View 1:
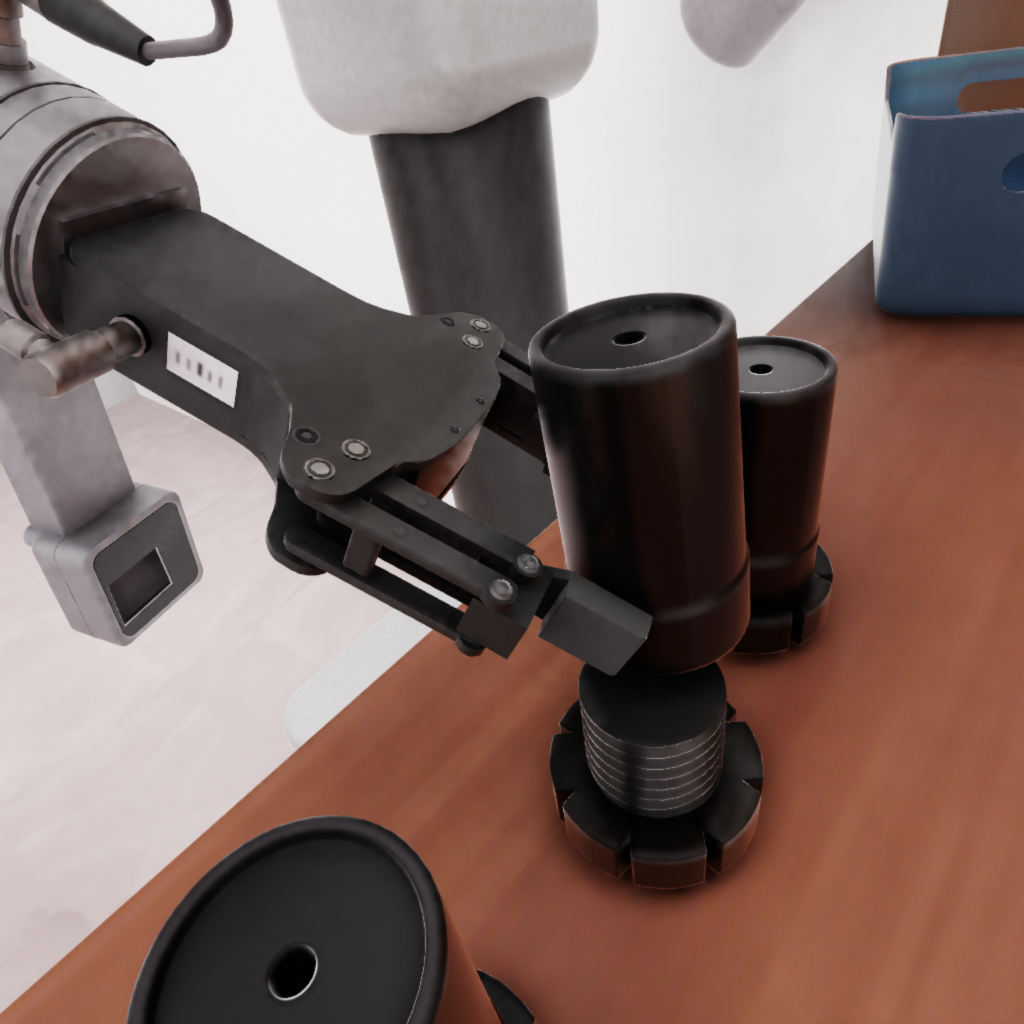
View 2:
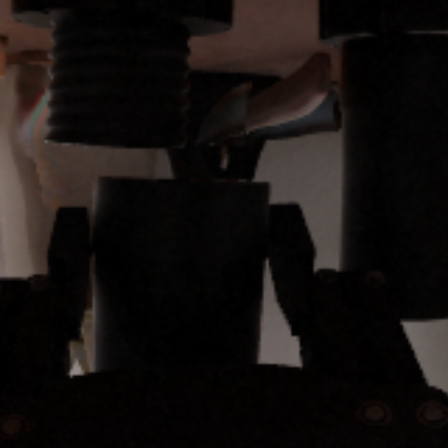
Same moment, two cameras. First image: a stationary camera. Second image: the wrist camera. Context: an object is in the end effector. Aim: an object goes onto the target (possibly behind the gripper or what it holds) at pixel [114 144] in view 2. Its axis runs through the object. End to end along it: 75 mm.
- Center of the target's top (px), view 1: (650, 683)
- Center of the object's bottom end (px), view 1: (660, 609)
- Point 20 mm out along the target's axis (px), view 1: (648, 625)
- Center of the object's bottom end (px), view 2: (182, 179)
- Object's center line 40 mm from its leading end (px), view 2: (176, 337)
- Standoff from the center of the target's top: 0.80 cm
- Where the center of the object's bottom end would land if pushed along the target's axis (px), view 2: (183, 147)
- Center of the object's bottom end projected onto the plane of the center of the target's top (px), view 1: (660, 631)

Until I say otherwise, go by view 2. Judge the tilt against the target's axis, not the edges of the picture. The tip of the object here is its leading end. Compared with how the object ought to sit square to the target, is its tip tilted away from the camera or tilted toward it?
Away from the camera

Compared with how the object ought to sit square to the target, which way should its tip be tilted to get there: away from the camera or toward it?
Toward it

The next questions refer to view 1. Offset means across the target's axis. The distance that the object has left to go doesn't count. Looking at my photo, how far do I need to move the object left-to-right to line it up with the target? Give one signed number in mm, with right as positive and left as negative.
-2.8 mm

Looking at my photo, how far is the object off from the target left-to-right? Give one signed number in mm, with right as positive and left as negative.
+2.8 mm
